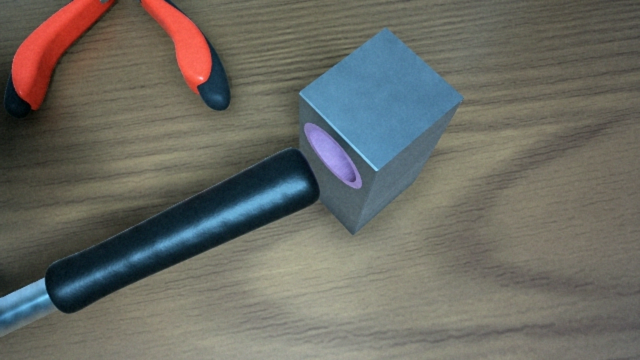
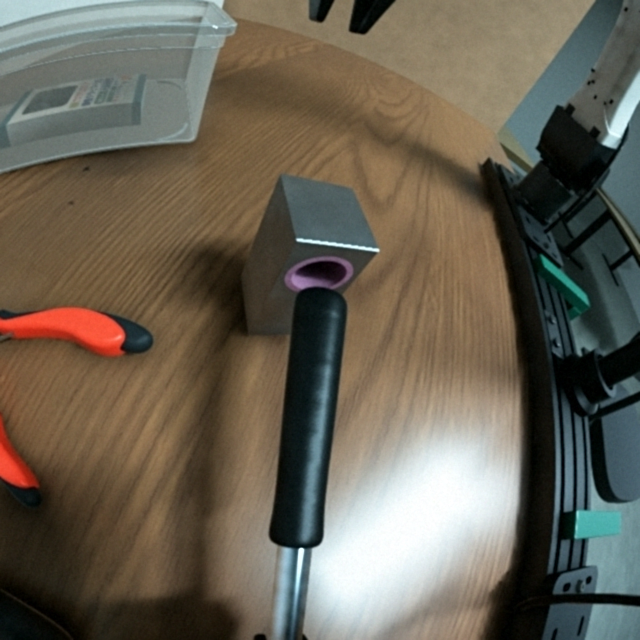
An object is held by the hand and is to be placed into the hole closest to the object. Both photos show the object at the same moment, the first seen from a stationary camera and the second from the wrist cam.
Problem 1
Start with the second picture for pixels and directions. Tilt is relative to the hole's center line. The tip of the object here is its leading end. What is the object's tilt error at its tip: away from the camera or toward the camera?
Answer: The tip is off by 3° away from the camera.
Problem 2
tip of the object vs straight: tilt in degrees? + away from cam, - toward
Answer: +3°
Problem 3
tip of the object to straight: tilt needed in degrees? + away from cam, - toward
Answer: -3°
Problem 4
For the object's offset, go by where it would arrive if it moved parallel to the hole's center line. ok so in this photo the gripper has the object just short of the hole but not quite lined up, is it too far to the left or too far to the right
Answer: too far to the left
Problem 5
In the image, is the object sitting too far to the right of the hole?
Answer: No
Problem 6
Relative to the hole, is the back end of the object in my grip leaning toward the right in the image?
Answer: No
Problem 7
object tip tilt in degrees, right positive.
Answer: 18
